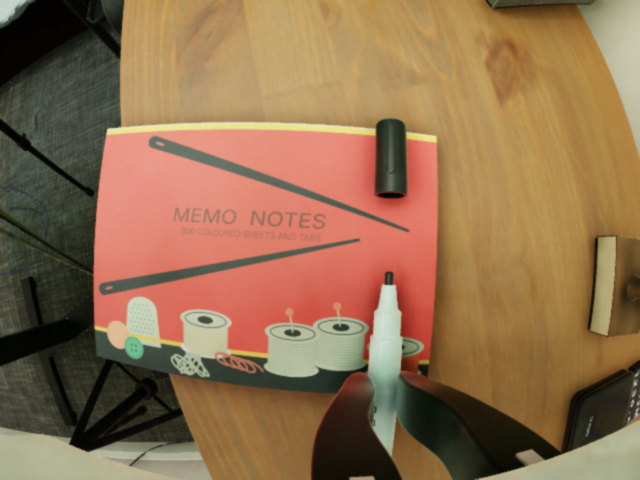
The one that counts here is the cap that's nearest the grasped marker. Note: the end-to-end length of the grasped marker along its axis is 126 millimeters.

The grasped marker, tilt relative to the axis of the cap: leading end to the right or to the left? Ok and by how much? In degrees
Left, 1.1°
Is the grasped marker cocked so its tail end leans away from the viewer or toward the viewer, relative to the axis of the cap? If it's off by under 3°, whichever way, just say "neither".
neither
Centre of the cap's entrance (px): [390, 195]
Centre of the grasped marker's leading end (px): [389, 271]
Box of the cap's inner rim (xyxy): [377, 192, 404, 198]
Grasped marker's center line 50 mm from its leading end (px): [383, 380]
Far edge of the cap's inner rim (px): [390, 198]
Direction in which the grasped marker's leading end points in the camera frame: [0.04, -1.00, 0.08]
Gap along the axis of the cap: 33 mm
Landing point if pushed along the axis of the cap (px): [391, 196]
